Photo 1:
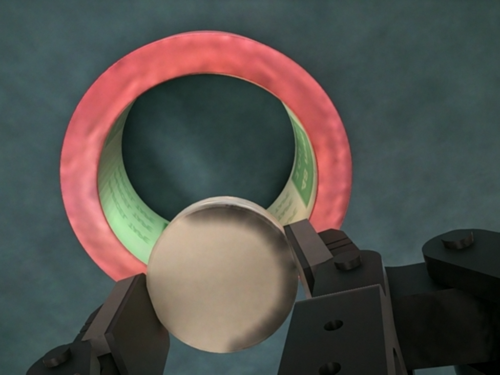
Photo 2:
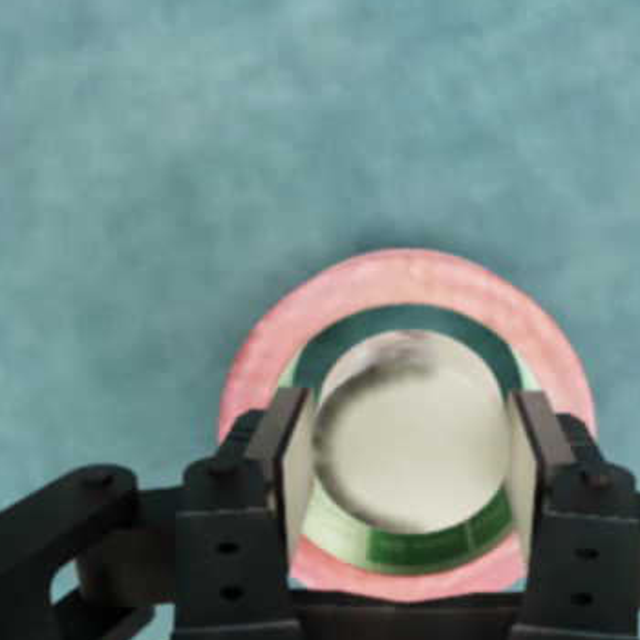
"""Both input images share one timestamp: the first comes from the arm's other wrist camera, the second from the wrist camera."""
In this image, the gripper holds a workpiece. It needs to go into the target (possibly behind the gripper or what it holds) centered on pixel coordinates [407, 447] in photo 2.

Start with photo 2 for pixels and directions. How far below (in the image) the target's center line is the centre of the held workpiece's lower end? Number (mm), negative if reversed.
-16.1
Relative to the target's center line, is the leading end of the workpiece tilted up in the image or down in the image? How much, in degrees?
Up, 13°
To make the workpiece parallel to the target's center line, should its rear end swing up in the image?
Yes
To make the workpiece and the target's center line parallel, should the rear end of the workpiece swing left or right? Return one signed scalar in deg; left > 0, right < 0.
-1
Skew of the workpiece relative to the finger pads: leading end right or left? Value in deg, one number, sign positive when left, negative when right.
0
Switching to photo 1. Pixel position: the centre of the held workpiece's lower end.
(225, 263)
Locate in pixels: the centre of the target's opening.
(209, 185)
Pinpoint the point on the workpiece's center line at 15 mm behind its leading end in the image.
(222, 277)
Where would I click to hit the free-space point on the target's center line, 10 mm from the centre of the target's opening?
(209, 195)
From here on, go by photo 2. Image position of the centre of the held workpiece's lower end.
(410, 413)
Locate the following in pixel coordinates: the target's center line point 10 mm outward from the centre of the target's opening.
(407, 458)
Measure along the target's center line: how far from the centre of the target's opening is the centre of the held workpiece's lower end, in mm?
27.9 mm
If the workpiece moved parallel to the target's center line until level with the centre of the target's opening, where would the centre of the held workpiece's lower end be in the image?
(410, 387)
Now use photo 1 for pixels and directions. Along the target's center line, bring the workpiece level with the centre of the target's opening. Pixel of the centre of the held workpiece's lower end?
(222, 226)
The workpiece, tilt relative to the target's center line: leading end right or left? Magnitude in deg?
Right, 3°
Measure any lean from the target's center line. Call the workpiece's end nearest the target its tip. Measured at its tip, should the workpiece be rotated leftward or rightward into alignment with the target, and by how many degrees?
Leftward, 3°
